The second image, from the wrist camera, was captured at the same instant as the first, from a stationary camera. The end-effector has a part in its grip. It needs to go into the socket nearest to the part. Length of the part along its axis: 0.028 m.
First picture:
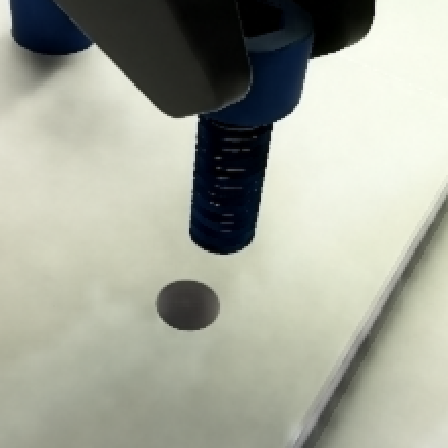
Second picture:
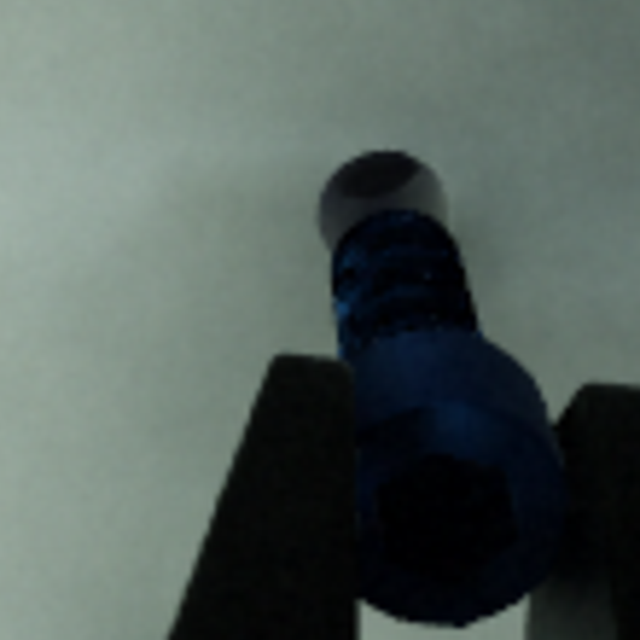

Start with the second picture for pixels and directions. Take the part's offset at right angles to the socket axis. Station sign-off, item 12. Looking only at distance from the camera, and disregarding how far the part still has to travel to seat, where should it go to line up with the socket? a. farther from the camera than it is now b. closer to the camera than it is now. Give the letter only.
a
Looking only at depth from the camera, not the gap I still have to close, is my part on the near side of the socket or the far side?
It's on the near side.
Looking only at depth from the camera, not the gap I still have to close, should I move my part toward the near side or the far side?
Toward the far side.
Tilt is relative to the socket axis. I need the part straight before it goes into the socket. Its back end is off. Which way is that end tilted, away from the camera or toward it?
Away from the camera.
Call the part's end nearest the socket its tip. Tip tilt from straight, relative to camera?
2° toward the camera.
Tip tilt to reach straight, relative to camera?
2° away from the camera.
